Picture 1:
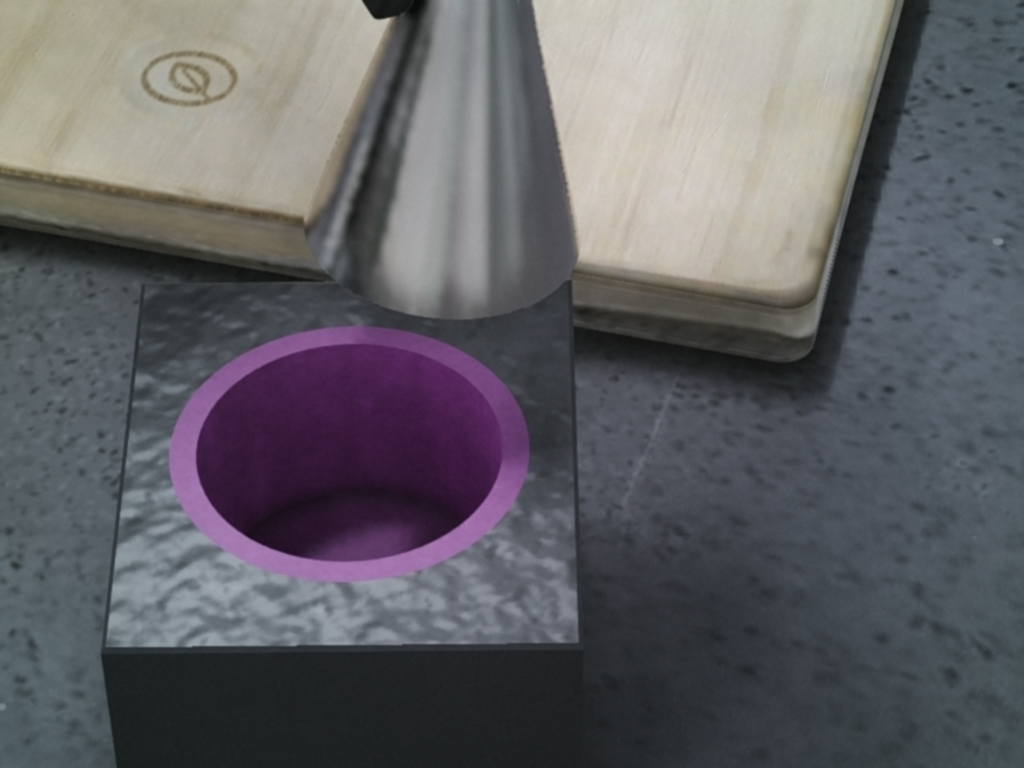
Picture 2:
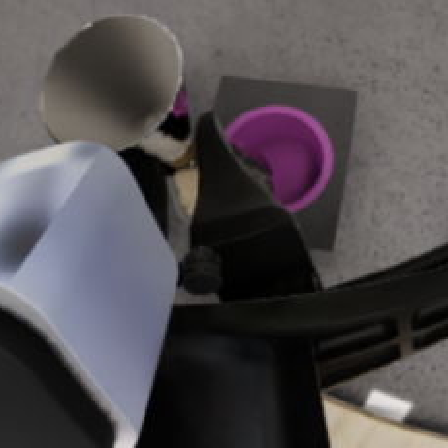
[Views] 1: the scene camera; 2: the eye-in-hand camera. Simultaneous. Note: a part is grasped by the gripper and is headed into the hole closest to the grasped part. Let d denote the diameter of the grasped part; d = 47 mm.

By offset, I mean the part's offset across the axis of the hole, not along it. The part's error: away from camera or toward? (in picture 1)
Away from the camera.
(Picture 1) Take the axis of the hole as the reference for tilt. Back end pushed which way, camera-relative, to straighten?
Toward the camera.
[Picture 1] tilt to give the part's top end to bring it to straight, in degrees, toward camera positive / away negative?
+3°
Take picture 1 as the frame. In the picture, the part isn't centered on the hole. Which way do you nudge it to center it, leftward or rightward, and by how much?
Leftward, 17.2 mm
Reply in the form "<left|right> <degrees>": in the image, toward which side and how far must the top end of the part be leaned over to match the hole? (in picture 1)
left 6
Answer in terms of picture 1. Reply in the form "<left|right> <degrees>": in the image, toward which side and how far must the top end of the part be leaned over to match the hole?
left 6
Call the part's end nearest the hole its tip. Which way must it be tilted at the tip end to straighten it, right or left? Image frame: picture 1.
right
